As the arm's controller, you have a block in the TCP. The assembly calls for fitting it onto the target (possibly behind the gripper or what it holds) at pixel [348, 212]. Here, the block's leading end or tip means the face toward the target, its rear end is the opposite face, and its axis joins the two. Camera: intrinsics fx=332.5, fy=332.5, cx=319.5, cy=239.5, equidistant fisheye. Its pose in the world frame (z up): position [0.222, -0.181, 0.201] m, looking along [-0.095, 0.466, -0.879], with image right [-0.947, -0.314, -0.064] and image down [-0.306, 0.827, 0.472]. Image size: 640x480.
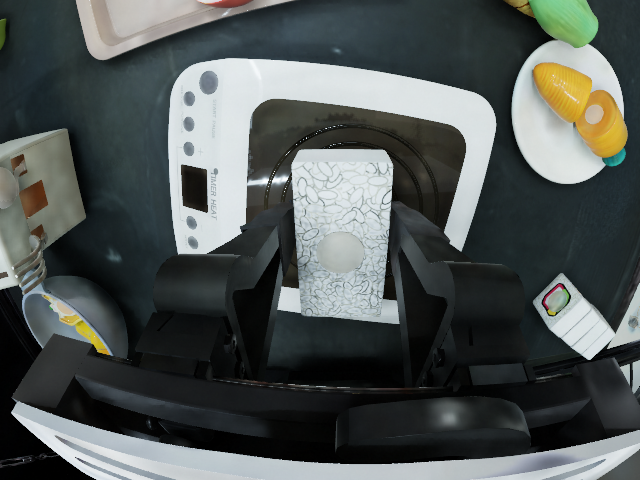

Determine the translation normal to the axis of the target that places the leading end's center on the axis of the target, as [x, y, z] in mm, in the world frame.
[-5.5, 5.2, 0.0]

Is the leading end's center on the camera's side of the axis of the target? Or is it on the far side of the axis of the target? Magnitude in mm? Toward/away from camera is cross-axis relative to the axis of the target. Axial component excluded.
camera's side, 7 mm

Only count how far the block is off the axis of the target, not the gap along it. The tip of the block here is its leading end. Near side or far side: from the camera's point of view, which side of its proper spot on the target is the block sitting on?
Near side
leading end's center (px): (342, 226)
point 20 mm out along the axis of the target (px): (349, 228)
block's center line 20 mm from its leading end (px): (342, 249)

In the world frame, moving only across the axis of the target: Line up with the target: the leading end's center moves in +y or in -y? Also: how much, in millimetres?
+y, 5 mm

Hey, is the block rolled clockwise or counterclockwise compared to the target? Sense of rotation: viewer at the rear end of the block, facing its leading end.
counterclockwise

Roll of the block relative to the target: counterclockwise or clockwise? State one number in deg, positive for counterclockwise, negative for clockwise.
8
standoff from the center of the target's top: 32 mm
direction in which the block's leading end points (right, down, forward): [0.06, -0.47, 0.88]

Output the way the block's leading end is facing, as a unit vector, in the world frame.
[0.00, 0.00, -1.00]
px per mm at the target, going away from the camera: 1.7
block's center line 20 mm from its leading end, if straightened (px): (341, 248)
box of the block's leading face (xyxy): [297, 149, 386, 290]
